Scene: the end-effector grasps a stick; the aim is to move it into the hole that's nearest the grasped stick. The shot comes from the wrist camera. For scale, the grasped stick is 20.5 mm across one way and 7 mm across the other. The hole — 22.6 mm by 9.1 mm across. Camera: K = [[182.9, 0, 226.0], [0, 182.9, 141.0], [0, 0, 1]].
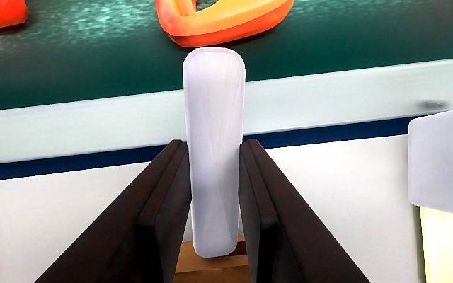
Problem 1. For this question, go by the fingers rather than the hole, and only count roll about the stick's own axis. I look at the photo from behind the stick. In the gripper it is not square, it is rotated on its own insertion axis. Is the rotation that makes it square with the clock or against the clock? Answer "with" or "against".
with
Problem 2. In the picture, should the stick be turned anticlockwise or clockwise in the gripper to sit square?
clockwise
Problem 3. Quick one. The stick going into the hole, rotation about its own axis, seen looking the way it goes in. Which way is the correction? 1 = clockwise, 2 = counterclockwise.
1
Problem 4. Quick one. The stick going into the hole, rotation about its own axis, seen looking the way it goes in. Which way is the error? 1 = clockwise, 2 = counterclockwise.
2
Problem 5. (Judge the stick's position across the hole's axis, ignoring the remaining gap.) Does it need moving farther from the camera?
Yes.
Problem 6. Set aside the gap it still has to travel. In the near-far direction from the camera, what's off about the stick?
It's too near the camera.
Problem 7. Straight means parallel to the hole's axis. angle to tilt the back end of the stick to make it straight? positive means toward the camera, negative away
-11.7°
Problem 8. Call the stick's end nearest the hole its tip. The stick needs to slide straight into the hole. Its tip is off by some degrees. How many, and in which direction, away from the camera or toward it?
11.7 degrees, away from the camera.
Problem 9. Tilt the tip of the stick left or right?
Right
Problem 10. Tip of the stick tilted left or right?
Left
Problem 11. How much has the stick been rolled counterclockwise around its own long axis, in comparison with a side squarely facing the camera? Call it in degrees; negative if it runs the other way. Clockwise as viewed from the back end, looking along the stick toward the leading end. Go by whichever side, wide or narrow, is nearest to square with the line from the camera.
5.1
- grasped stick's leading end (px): [215, 252]
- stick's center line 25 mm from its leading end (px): [215, 209]
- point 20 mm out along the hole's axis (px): [242, 209]
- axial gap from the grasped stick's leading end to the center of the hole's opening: 0.0011 m
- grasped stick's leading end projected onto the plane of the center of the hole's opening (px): [216, 254]
